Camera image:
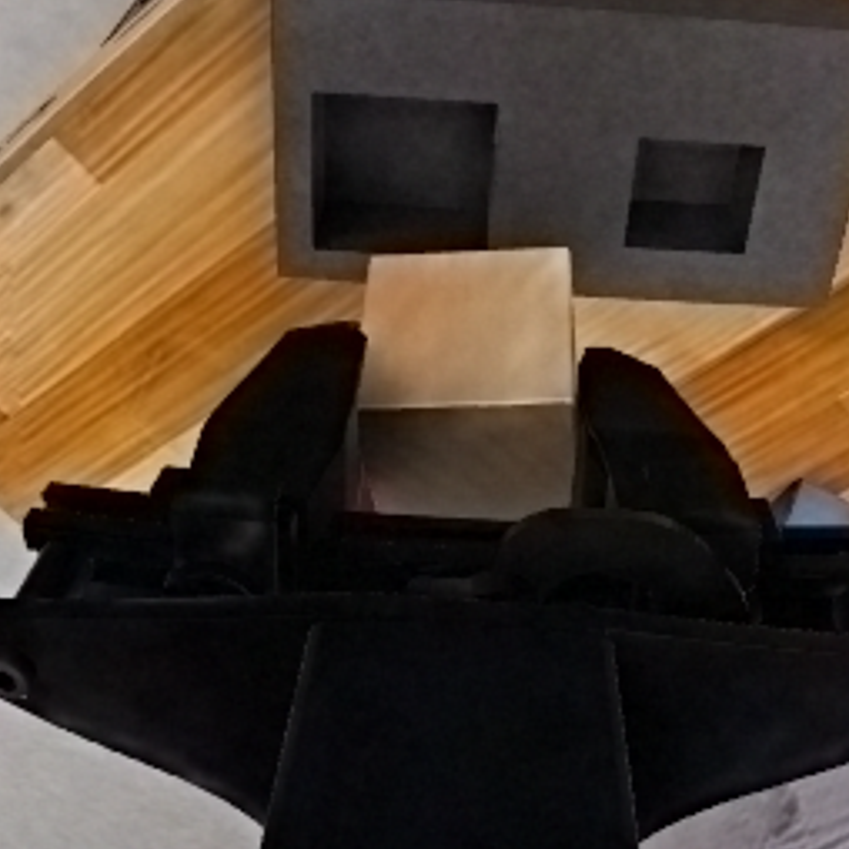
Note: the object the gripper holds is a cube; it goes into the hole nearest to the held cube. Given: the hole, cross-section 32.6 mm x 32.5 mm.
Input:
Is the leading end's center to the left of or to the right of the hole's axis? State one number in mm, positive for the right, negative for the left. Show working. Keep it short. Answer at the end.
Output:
Leading end at (478, 318), hole at (401, 179)
Gap along the axis ≈ 35.1 mm
Pushed straight in, it lands at (482, 201)
Its miss has a component of 82.9 px to the right
Scale that way ≈ 5.59 px/mm
Offset = 82.9 / 5.59 = 14.8 mm
=> 14.8
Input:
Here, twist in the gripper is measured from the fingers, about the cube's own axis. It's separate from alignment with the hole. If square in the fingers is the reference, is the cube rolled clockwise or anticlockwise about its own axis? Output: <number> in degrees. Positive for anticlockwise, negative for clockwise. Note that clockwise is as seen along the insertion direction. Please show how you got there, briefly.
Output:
Across its leading end, its midline runs from (384, 322) to (573, 314)
Square in the fingers, that would run from (383, 313) to (573, 323)
So it's rolled about 8° anticlockwise
=> 8
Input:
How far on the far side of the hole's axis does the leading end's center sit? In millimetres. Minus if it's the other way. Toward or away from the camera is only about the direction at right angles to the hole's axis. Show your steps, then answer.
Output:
Leading end at (478, 318), hole at (401, 179)
Gap along the axis ≈ 35.1 mm
Pushed straight in, it lands at (482, 201)
Its miss has a component of 14.6 px further from the camera
Scale that way ≈ 4.81 px/mm
Offset = 14.6 / 4.81 = 3.0 mm
=> 3.0
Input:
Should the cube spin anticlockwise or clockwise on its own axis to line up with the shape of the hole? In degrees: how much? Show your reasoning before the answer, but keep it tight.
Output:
Across its leading end, its midline runs from (384, 322) to (573, 314)
Matched to the hole, that would run from (383, 312) to (573, 324)
So it's rolled about 9° anticlockwise
=> Clockwise, 9 degrees
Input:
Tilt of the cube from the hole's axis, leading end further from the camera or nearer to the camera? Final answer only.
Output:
Nearer
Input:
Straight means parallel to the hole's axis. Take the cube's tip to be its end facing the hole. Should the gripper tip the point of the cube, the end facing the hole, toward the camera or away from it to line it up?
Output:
Away from it
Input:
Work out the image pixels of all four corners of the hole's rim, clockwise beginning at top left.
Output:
(311, 91), (499, 103), (486, 260), (312, 249)
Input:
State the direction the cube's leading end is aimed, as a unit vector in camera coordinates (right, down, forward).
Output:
[0.03, -0.62, 0.79]
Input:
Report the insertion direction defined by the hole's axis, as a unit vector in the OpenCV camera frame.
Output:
[0.02, -0.48, 0.88]
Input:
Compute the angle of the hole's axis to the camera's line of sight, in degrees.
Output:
30 degrees
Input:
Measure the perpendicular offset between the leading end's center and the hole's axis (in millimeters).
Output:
15.1 mm
